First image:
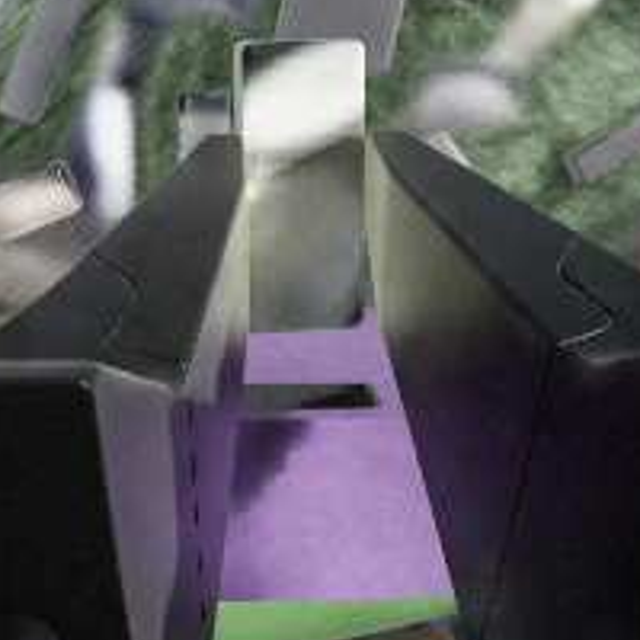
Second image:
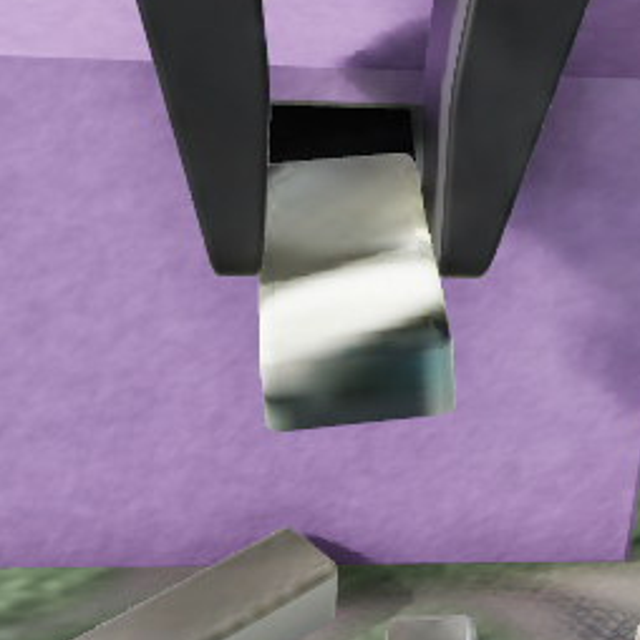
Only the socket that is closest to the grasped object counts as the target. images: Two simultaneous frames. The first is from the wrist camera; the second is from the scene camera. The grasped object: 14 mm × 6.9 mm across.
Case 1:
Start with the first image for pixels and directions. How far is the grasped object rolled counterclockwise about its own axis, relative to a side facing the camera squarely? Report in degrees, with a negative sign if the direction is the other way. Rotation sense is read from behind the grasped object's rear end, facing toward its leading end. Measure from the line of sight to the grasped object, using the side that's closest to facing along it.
+12

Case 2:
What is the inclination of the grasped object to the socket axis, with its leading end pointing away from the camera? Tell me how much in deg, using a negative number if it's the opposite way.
+5

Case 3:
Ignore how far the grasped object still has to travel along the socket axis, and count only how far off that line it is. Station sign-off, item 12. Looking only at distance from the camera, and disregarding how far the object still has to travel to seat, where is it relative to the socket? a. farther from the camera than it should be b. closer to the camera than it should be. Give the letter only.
b

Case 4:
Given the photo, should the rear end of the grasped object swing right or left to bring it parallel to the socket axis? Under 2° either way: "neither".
neither

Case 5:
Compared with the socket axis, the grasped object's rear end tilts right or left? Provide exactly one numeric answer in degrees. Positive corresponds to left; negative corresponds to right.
+1

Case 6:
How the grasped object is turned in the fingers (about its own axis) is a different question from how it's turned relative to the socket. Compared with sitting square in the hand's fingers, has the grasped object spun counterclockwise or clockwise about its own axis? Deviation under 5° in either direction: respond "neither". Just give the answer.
counterclockwise

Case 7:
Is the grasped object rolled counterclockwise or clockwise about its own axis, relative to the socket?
counterclockwise
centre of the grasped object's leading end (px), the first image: (300, 324)
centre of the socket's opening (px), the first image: (299, 396)
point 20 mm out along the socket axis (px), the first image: (303, 232)
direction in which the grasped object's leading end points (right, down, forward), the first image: [0.02, 0.99, 0.11]
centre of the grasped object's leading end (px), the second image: (338, 188)
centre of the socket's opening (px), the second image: (333, 153)
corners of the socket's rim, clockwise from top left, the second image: (243, 103), (427, 109), (420, 201), (240, 196)
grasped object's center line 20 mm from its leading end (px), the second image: (350, 295)
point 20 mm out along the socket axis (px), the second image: (336, 266)
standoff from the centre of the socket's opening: 9.2 mm
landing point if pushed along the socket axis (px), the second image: (337, 139)
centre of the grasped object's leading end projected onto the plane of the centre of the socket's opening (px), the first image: (298, 399)

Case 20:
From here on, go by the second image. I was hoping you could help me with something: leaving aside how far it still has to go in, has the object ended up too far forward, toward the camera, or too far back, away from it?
forward
